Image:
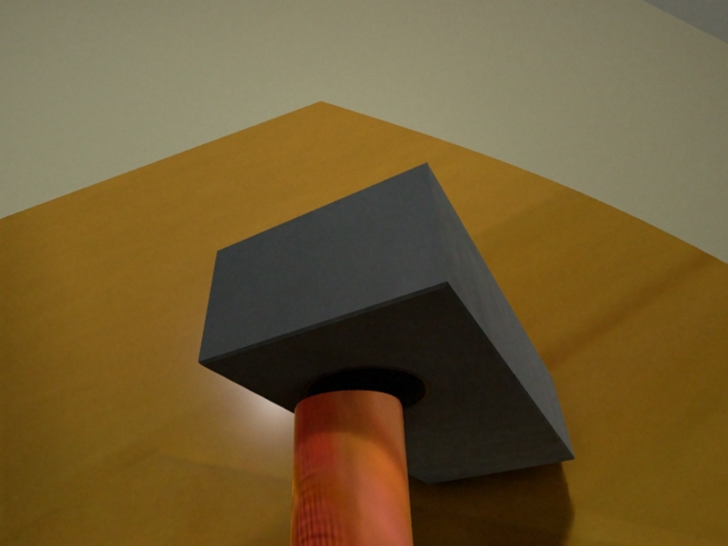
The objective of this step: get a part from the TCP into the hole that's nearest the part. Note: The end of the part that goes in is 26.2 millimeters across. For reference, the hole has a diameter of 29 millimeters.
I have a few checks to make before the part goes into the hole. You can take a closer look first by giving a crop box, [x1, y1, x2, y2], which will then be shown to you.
[210, 256, 500, 546]
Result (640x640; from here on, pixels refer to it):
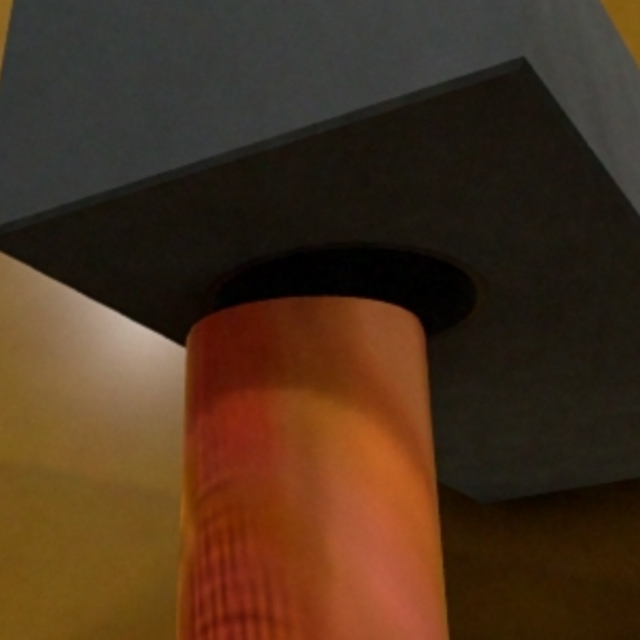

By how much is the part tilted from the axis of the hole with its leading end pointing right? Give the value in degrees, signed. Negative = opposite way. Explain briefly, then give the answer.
Leading end at (305, 333)
20 mm back along its center line: (311, 529)
If it were straight, that would be at (309, 526)
The difference has a component of 1.8 px right
At about 10.01 px/mm, that's 1.8 / 10.01 = 0.2 mm
Its rear end leans asin(0.2 / 20) = 1° that way, so its leading end points left
Answer: -1

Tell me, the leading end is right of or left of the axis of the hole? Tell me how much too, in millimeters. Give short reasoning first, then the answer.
Leading end at (305, 333), hole at (345, 305)
Gap along the axis ≈ 1.9 mm
Pushed straight in, it lands at (305, 316)
Its miss has a component of 40.7 px left
Scale that way ≈ 9.08 px/mm
Offset = 40.7 / 9.08 = 4.5 mm
Answer: 4.5 mm left

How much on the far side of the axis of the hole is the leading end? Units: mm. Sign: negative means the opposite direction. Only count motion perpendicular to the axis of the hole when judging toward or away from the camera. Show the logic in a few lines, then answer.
Leading end at (305, 333), hole at (345, 305)
Gap along the axis ≈ 1.9 mm
Pushed straight in, it lands at (305, 316)
Its miss has a component of 9.4 px farther from the camera
Scale that way ≈ 3.55 px/mm
Offset = 9.4 / 3.55 = 2.6 mm
Answer: 2.6

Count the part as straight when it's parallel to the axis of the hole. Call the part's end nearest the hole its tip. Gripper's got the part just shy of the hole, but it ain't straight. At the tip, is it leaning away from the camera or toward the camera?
Toward

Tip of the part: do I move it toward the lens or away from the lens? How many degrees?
Away from the lens, 5°

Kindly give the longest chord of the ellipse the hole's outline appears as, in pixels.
265

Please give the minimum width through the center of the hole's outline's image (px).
105

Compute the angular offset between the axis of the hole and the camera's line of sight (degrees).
67

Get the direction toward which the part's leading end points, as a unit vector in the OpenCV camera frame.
[-0.05, -0.85, 0.52]

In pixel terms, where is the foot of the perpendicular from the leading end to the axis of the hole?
(346, 322)
